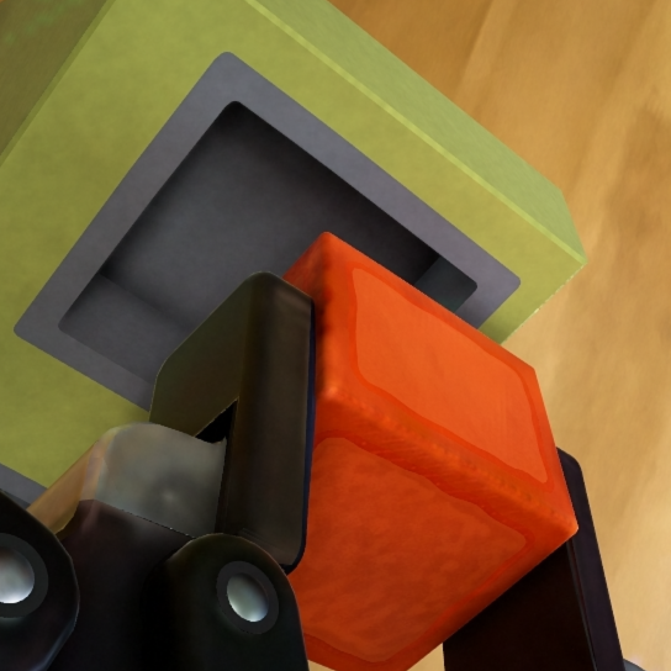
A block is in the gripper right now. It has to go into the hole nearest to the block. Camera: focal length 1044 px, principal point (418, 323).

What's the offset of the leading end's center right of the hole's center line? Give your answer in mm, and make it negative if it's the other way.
11.1

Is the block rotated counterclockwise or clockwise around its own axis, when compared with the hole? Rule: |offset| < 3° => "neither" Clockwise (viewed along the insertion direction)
neither

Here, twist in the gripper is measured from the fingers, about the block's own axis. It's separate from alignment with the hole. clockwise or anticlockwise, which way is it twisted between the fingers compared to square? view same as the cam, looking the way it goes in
anticlockwise

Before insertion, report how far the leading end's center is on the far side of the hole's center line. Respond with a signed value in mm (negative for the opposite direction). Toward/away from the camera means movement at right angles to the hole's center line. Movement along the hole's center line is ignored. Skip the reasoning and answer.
7.8

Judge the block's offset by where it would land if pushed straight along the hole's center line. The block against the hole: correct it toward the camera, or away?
toward the camera

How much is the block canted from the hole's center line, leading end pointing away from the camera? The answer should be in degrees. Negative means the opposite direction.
-6

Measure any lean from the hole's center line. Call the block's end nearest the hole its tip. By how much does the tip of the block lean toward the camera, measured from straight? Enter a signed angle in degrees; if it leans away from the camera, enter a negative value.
6°
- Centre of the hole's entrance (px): (269, 304)
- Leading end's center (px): (346, 389)
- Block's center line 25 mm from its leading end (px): (358, 536)
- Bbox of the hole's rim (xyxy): [52, 96, 486, 471]
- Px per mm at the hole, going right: 7.5
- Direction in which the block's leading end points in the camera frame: [-0.11, -0.63, 0.77]
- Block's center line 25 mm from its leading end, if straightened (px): (344, 519)
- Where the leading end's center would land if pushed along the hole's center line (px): (346, 357)
